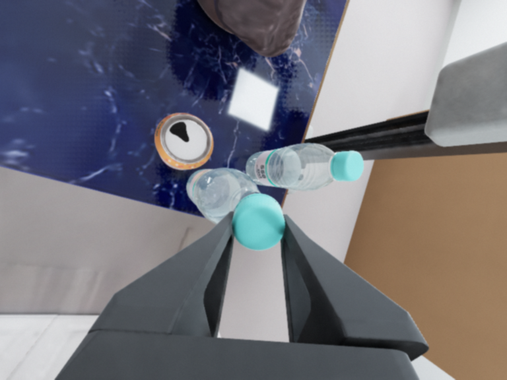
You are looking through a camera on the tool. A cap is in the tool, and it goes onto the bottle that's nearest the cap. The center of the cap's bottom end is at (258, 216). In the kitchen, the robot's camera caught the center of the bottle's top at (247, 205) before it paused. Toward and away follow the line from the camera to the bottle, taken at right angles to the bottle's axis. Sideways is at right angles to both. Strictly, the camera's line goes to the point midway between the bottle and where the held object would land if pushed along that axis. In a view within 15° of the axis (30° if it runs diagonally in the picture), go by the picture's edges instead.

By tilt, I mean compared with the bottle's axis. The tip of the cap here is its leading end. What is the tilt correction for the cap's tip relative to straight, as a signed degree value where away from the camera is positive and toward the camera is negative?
-19°
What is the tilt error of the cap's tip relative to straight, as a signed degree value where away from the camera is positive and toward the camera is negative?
+19°
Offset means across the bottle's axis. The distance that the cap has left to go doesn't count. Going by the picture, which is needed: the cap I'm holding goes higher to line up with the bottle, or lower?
higher
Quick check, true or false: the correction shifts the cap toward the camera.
False
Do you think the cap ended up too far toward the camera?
Yes
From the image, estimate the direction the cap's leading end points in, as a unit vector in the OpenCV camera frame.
[0.02, -0.28, 0.96]
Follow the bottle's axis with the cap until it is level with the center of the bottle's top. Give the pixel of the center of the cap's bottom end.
(238, 206)
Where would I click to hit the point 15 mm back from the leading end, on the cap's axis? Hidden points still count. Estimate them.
(258, 227)
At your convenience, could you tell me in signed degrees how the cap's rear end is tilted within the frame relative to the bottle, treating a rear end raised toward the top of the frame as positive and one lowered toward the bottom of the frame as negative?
-21°
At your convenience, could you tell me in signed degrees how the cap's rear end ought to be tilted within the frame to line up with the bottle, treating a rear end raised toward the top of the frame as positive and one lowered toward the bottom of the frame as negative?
+21°
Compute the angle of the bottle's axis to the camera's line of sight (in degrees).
26°
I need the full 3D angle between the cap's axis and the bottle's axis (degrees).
28°
